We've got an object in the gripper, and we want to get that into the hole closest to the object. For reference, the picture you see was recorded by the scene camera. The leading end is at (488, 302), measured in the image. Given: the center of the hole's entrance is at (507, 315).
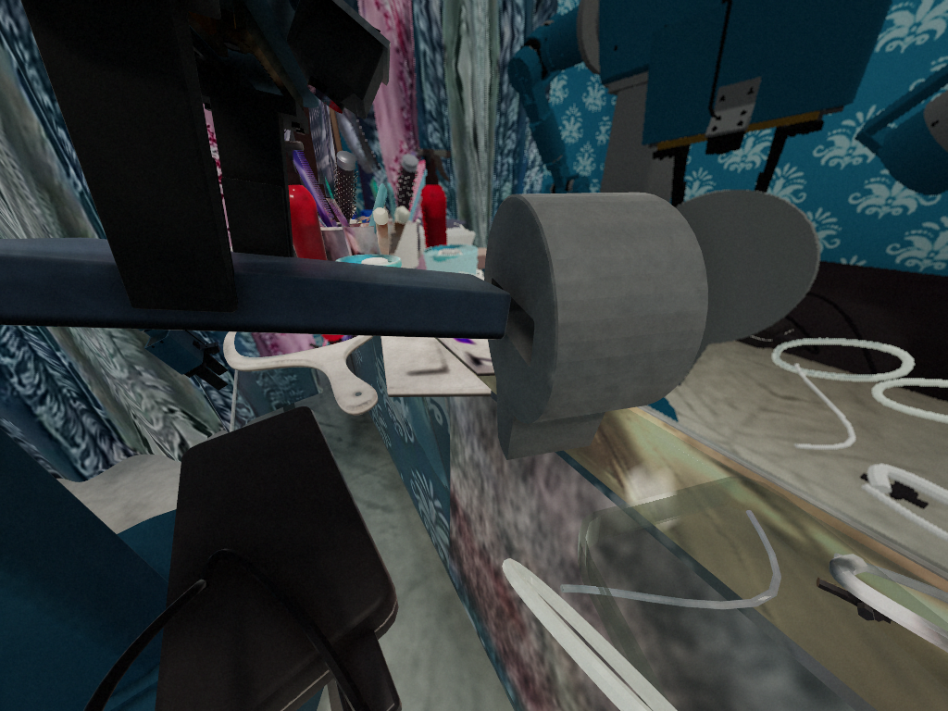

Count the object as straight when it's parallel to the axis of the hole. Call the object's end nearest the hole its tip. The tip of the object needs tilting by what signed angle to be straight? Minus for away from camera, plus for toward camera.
+6°

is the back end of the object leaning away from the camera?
no

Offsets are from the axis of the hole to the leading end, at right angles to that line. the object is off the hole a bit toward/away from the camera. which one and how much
away, 8.3 mm

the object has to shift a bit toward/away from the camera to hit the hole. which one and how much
toward, 8.3 mm

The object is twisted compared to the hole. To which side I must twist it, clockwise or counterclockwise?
Clockwise

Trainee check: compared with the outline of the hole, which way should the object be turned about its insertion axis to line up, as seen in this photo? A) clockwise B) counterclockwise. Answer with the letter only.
A

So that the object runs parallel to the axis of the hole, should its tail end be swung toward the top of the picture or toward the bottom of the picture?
Down

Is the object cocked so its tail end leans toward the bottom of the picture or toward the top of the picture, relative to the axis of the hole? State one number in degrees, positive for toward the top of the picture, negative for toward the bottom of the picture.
8

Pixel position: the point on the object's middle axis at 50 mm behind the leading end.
(385, 295)

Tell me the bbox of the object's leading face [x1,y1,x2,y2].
[470, 274, 514, 339]

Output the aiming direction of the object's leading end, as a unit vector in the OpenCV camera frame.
[0.96, 0.01, 0.29]

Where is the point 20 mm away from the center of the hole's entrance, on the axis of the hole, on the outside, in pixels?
(467, 319)

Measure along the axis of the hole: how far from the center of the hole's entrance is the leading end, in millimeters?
7.5 mm

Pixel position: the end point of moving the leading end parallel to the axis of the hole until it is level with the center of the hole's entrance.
(502, 300)

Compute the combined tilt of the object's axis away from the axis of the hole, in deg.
10°
